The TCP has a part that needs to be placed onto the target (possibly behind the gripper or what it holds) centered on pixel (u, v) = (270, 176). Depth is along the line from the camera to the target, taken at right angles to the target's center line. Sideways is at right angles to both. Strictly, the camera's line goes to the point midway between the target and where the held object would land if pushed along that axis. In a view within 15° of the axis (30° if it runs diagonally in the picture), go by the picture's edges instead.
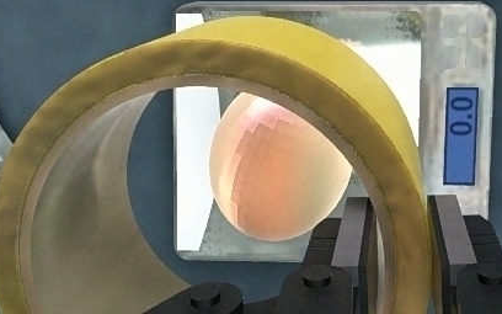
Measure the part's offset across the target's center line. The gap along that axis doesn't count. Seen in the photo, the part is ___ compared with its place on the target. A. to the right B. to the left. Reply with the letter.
B
